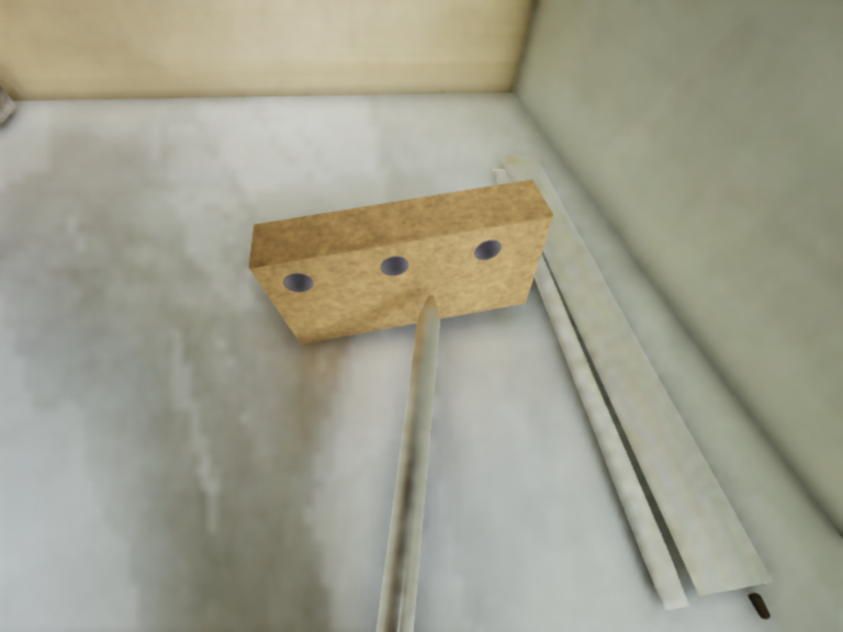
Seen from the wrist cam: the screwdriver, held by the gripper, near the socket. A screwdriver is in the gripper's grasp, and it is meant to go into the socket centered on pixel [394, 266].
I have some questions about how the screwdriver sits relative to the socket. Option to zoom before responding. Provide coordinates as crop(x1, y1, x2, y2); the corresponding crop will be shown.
crop(350, 220, 510, 380)
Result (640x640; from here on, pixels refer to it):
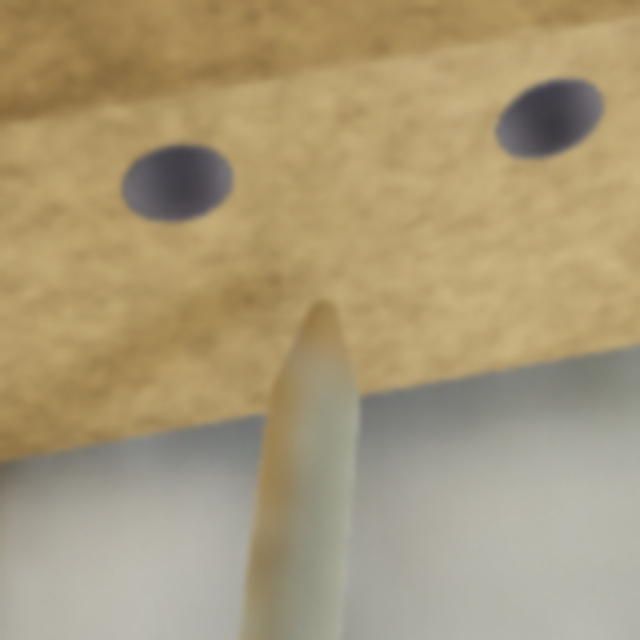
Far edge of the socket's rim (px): (186, 217)
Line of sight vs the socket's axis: 47.5 degrees
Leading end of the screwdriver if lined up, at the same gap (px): (191, 257)
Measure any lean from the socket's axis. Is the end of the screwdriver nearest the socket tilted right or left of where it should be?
right
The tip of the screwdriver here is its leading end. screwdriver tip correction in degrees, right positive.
-15.6
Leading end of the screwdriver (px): (324, 308)
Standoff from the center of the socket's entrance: 6.8 mm
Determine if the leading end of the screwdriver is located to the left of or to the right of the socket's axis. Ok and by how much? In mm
Right, 8.4 mm
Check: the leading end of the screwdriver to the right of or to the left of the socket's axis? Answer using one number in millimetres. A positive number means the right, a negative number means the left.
8.4
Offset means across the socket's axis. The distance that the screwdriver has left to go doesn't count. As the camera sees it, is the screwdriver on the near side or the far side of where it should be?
the far side
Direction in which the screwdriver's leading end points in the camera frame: [0.10, -0.81, 0.58]
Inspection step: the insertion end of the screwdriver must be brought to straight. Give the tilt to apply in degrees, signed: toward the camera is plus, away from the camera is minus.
2.9°
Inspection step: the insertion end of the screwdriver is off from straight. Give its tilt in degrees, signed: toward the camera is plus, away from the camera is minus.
-2.9°
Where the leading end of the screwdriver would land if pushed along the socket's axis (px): (306, 238)
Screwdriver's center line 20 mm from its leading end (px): (299, 548)
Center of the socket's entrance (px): (177, 184)
